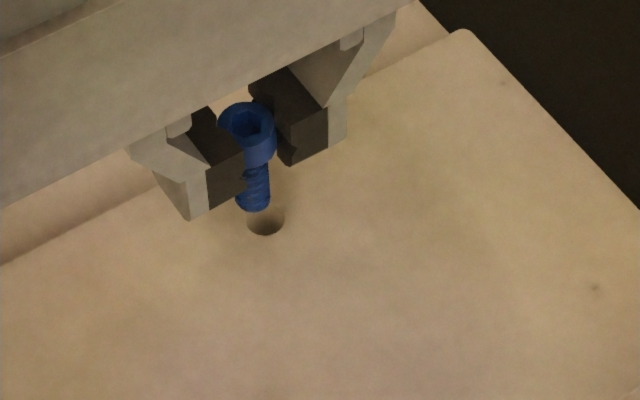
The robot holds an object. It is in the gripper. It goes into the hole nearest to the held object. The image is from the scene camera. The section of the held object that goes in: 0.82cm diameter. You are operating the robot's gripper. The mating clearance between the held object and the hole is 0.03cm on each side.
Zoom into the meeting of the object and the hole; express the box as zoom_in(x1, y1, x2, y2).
zoom_in(150, 110, 320, 280)
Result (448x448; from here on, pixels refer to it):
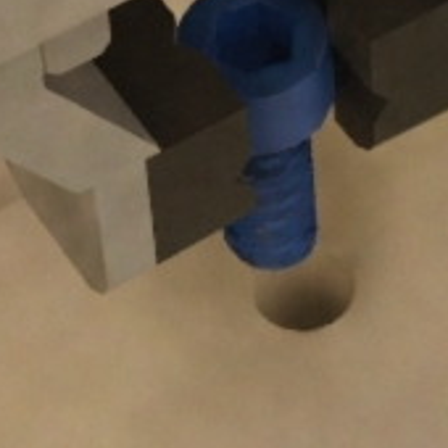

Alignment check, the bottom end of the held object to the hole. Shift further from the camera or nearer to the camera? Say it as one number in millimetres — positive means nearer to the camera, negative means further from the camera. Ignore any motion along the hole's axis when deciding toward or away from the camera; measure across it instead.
-1.3

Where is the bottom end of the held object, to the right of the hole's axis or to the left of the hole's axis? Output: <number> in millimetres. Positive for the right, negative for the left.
-2.5

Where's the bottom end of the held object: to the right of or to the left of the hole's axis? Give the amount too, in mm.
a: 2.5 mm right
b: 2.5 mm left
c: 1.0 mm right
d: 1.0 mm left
b

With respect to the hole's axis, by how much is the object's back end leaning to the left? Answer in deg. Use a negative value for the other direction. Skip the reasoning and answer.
1

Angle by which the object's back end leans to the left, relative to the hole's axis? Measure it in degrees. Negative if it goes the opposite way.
1
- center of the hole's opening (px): (302, 286)
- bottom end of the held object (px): (270, 233)
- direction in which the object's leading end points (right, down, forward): [0.03, 0.57, 0.82]
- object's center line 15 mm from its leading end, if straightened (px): (263, 131)
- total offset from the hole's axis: 2.8 mm
